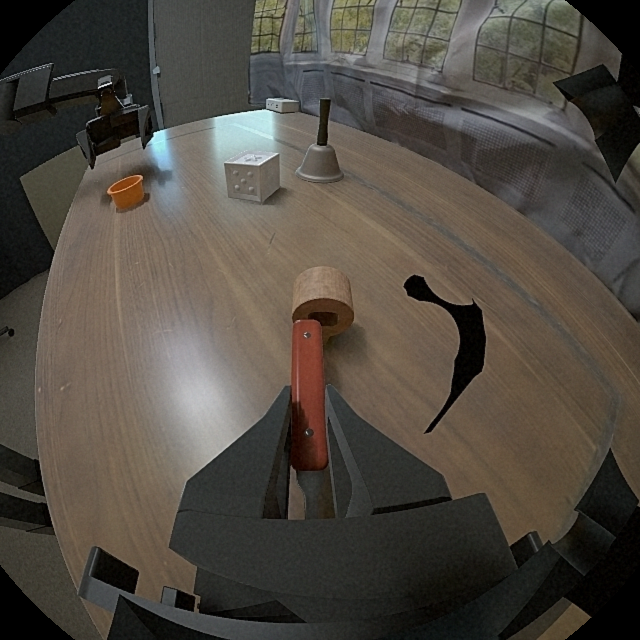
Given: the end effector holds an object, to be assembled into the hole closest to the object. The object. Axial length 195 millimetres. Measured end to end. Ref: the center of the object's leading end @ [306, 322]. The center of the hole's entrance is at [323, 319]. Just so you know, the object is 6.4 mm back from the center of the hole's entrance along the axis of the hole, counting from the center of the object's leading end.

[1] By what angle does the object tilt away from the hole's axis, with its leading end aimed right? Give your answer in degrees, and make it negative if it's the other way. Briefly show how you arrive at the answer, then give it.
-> Leading end at [306, 322]
50 mm back along its center line: [307, 398]
If it were straight, that would be at [306, 400]
The difference has a component of 2.0 px right
At about 1.98 px/mm, that's 2.0 / 1.98 = 1.0 mm
Its rear end leans asin(1.0 / 50) = 1° that way, so its leading end points left
So: -1

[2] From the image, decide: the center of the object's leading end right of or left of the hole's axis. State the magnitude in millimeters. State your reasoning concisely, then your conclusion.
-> Leading end at [306, 322], hole at [323, 319]
Gap along the axis ≈ 6.4 mm
Pushed straight in, it lands at [307, 314]
Its miss has a component of 16.0 px left
Scale that way ≈ 1.6 px/mm
Offset = 16.0 / 1.6 = 10.0 mm
So: left, 10.0 mm

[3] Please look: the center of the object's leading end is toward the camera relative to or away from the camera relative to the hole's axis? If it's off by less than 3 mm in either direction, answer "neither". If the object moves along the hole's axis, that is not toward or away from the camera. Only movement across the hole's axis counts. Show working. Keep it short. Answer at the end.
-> Leading end at [306, 322], hole at [323, 319]
Gap along the axis ≈ 6.4 mm
Pushed straight in, it lands at [307, 314]
Its miss has a component of 4.5 px toward the camera
Scale that way ≈ 1.01 px/mm
Offset = 4.5 / 1.01 = 4.5 mm
So: toward

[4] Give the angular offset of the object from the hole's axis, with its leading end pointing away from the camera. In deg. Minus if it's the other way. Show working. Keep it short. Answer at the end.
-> If it were straight, the object would be seen about 52° from end-on
It's seen about 49° from end-on
Its rear end leans 52 - 49 = 3° toward the camera, so its leading end points away from the camera
So: 3

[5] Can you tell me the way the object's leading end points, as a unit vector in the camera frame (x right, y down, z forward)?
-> [-0.04, -0.75, 0.67]

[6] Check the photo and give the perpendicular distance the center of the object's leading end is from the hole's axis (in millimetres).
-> 11.0 mm
